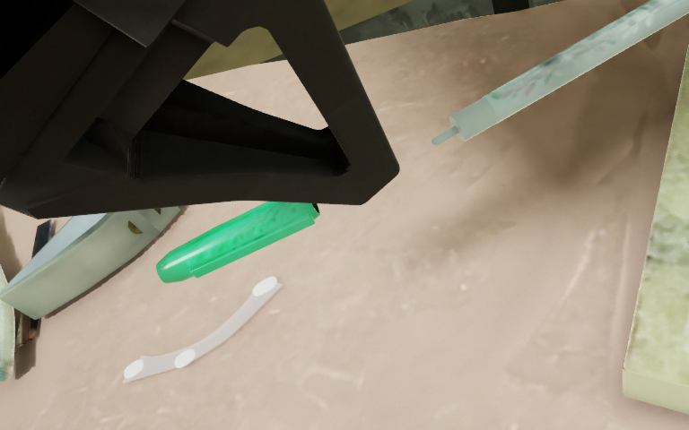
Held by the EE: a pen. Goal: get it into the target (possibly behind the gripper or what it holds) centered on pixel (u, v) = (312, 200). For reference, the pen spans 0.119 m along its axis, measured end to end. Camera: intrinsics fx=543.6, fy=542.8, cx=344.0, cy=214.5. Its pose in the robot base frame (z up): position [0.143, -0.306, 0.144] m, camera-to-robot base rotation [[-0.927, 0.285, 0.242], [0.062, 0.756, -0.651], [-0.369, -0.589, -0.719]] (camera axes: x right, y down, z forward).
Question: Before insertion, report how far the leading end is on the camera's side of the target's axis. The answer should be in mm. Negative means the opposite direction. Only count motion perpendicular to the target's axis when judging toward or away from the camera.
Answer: 2.6
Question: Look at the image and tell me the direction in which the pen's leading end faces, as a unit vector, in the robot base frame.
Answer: [0.95, 0.31, 0.01]
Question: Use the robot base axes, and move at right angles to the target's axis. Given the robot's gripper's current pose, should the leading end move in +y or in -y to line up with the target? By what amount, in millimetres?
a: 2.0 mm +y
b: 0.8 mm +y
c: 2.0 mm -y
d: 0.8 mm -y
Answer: c
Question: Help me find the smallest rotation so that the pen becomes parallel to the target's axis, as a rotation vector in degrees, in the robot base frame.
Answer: [0, 1, -7]
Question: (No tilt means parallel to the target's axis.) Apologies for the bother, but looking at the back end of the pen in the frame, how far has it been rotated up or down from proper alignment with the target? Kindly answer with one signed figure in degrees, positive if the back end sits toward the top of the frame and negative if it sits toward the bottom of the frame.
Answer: +4°
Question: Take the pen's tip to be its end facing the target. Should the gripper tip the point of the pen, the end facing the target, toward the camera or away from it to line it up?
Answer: Away from it
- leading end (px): (432, 143)
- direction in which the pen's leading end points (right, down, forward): [-0.87, 0.50, 0.02]
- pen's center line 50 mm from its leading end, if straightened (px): (622, 51)
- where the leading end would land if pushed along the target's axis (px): (311, 202)
